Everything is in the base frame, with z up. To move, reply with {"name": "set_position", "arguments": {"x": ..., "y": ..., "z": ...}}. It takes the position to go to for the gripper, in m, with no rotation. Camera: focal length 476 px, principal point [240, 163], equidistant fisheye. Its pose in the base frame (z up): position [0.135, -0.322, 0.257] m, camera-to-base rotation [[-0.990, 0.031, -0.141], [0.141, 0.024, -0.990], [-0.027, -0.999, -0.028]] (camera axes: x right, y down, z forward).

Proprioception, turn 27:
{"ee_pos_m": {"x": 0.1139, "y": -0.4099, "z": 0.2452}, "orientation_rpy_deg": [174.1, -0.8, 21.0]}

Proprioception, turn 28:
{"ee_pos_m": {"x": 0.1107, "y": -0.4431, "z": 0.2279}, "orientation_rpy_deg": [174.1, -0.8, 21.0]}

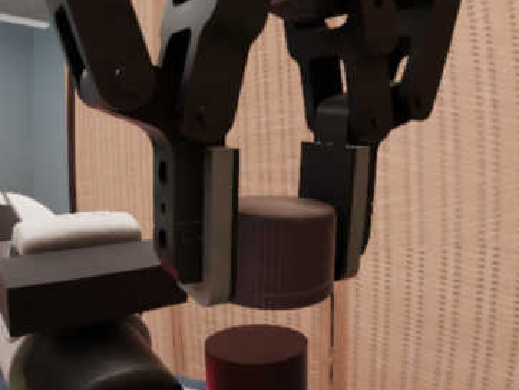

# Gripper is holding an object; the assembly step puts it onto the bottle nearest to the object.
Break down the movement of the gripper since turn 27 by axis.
{"x": -0.0032, "y": -0.0332, "z": -0.0173}
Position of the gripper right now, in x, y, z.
{"x": 0.1107, "y": -0.4431, "z": 0.2279}
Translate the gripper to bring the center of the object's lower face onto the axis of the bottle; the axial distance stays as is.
{"name": "set_position", "arguments": {"x": 0.1153, "y": -0.4409, "z": 0.2279}}
